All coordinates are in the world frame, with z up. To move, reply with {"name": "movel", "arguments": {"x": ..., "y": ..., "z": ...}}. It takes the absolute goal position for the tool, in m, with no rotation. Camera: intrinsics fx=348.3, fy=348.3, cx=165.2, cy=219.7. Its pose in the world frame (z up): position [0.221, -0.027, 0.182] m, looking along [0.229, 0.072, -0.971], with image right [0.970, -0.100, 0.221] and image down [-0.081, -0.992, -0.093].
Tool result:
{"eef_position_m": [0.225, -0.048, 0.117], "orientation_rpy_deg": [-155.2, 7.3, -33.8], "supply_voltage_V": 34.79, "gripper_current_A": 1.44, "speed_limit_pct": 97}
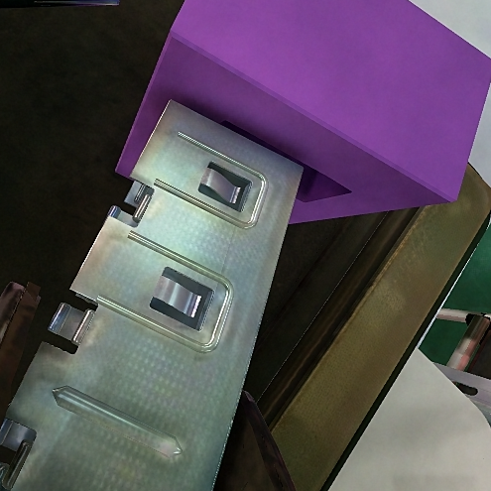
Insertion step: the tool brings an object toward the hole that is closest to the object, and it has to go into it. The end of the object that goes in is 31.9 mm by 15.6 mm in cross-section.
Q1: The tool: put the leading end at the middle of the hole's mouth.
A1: {"name": "movel", "arguments": {"x": 0.238, "y": -0.052, "z": 0.113}}
